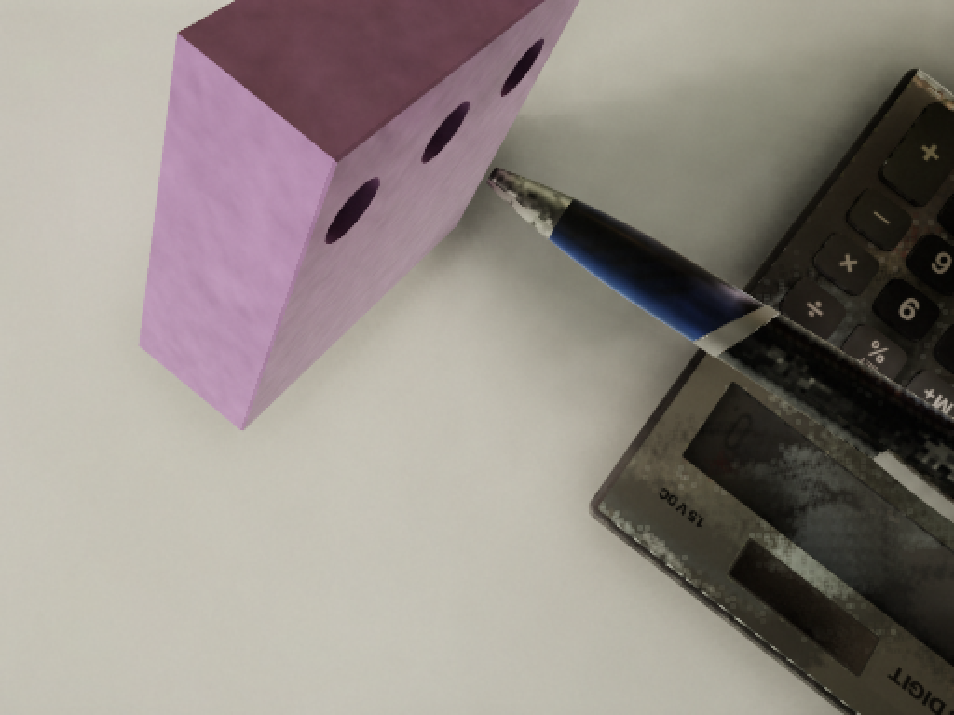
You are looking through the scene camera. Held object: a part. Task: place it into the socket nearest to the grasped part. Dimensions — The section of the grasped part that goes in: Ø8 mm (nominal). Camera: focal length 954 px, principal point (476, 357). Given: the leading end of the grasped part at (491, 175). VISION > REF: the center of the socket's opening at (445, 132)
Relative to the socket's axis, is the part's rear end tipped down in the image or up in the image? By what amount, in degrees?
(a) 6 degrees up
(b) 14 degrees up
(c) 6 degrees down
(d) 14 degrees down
a
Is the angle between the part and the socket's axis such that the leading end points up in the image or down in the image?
down
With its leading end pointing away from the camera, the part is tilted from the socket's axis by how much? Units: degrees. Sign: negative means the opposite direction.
0
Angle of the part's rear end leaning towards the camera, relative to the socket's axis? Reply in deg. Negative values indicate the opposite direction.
0
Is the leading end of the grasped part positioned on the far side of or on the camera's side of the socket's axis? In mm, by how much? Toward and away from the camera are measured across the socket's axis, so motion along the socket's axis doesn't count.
camera's side, 2 mm
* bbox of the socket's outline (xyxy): [421, 101, 469, 163]
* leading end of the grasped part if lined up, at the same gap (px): (495, 172)
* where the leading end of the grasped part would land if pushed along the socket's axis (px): (441, 134)
